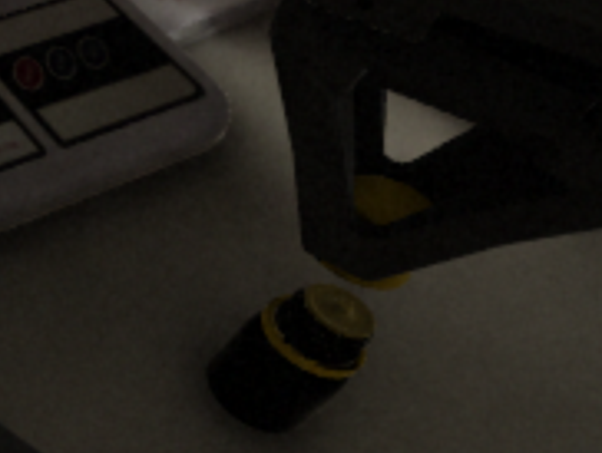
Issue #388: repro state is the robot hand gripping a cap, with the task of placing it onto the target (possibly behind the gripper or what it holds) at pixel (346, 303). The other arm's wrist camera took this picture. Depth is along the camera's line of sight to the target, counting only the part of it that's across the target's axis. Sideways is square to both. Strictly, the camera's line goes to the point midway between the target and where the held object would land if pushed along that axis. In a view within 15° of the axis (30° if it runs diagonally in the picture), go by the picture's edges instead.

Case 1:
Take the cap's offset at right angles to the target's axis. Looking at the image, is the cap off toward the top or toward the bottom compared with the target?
It's off toward the top of the image.

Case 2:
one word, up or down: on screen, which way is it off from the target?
up

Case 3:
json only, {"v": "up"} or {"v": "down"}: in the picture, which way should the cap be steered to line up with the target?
{"v": "down"}

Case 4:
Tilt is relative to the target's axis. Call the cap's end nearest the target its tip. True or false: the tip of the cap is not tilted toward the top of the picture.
True

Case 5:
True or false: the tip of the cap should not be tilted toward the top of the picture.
False

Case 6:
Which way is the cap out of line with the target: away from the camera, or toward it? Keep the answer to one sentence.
It is out of line toward the camera.
